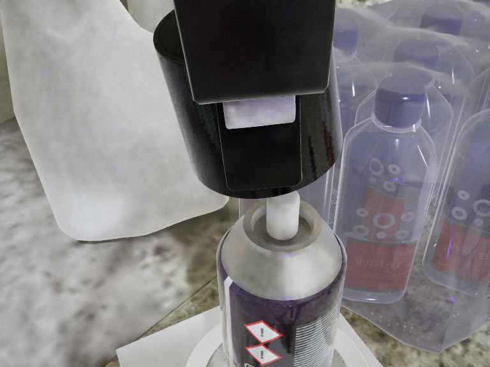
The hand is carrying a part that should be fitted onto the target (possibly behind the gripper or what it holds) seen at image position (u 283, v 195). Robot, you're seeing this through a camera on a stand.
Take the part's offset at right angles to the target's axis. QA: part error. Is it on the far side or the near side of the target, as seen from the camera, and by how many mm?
Far side, 2.3 mm
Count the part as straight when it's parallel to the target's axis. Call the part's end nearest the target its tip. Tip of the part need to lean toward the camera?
Yes
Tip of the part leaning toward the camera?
No
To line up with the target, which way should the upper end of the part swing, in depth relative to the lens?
Away from the lens
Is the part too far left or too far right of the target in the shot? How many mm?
Left, 6.6 mm
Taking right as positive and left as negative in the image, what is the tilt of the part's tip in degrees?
9.6°
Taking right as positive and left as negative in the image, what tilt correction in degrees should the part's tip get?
-9.6°
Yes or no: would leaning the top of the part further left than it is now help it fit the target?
no
